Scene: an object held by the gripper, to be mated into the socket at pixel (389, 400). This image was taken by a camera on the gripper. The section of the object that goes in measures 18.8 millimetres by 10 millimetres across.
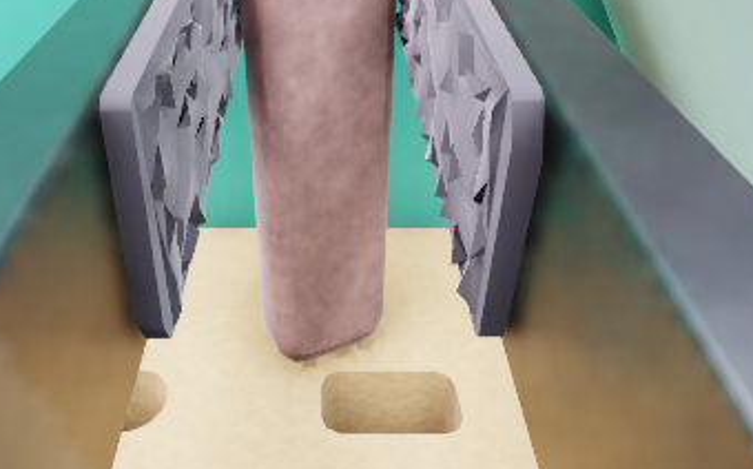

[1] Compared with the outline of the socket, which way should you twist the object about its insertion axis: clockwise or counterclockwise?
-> Twist it clockwise.
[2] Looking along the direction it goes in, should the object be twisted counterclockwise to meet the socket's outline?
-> No.
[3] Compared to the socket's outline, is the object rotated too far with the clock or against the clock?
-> against
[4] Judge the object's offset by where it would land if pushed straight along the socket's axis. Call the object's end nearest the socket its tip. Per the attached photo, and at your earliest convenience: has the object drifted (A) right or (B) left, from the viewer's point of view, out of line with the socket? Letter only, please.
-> B
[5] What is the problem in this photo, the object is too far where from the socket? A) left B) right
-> A
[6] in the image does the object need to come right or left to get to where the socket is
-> right
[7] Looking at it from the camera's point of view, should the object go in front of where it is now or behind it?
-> front
